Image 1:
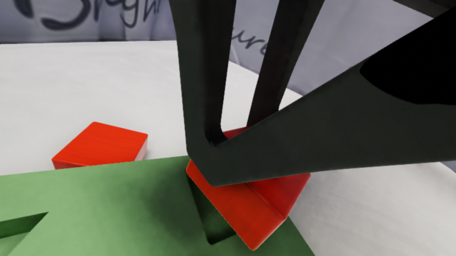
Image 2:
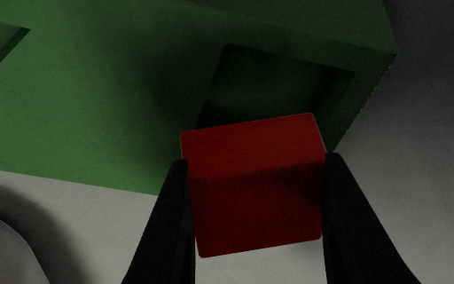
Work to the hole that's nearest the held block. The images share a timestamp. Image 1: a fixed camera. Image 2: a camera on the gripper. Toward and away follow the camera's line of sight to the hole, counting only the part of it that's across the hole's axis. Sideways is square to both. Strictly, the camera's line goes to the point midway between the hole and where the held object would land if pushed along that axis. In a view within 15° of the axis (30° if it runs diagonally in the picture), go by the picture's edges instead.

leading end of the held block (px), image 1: [241, 186]
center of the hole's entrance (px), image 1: [229, 191]
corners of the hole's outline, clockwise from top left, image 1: [183, 168], [240, 159], [276, 216], [209, 246]
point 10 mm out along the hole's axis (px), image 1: [236, 178]
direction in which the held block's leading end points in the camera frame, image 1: [-0.41, 0.80, 0.43]
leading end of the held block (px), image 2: [248, 164]
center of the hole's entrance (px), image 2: [269, 106]
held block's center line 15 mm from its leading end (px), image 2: [259, 212]
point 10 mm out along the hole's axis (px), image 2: [272, 134]
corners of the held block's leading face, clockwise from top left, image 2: [178, 130], [313, 110], [307, 192], [193, 210]
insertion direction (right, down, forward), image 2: [-0.01, -0.75, 0.66]
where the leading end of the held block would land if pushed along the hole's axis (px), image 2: [246, 119]
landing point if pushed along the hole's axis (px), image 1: [227, 207]

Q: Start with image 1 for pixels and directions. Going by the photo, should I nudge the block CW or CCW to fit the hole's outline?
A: Nudge it 20° CW.

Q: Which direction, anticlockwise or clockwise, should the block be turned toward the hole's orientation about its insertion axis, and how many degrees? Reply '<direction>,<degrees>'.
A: clockwise,20

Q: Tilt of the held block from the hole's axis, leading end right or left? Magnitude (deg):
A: left, 1°

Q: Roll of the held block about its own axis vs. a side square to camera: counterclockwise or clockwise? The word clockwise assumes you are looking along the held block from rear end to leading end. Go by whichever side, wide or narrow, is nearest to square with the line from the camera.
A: clockwise

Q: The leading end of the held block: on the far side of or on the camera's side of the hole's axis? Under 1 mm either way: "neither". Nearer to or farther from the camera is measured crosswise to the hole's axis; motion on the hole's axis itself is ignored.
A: camera's side

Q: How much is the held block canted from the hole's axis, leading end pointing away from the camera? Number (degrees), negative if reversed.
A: -8

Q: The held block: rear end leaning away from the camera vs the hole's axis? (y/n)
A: yes
